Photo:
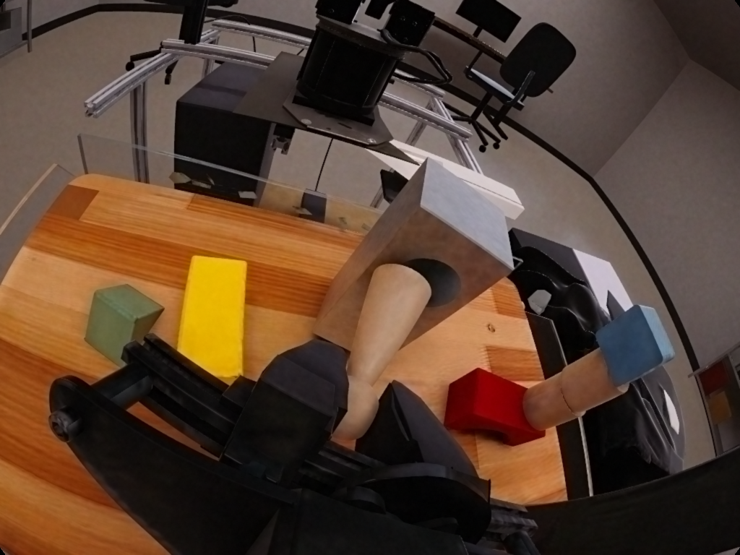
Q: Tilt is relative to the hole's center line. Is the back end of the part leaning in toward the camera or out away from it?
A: away
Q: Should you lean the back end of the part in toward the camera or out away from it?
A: toward
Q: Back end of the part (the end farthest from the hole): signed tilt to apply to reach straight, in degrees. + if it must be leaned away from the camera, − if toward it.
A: -5°
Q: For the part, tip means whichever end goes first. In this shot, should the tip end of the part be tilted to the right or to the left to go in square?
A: It should be tilted to the left.
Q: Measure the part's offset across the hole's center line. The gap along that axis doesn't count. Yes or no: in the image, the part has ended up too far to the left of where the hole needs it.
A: Yes
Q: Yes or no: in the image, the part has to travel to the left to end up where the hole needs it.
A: No
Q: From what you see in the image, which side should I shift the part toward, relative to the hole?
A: The right
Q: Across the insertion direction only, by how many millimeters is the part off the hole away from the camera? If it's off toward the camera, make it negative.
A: -2 mm
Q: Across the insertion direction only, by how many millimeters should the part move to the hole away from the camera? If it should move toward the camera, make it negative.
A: +2 mm
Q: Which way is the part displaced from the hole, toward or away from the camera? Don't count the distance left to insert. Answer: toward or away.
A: toward
